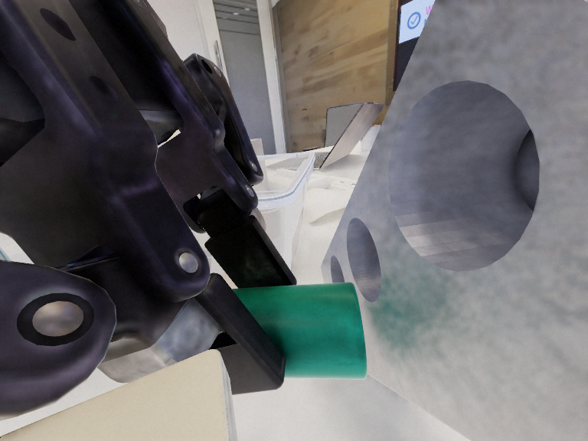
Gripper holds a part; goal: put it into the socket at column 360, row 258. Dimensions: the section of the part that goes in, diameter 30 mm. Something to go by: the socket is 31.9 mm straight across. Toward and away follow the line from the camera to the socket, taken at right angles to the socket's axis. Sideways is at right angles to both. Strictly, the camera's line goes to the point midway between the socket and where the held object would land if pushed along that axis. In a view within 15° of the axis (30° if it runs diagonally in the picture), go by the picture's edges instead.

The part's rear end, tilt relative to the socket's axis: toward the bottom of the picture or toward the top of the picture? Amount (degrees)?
6° up
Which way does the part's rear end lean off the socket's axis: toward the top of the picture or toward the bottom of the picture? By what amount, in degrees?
6° up
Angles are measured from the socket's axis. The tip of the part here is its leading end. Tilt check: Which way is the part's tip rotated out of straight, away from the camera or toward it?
The tip is rotated 11° toward the camera.
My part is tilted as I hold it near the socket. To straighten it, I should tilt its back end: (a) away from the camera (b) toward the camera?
b
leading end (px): [359, 326]
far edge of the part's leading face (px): [355, 322]
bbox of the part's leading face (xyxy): [352, 281, 368, 379]
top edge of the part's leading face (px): [353, 281]
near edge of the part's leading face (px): [364, 332]
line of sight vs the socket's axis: 71°
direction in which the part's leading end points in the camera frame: [0.98, -0.10, -0.16]
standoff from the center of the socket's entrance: 6.5 mm
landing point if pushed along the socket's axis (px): [377, 323]
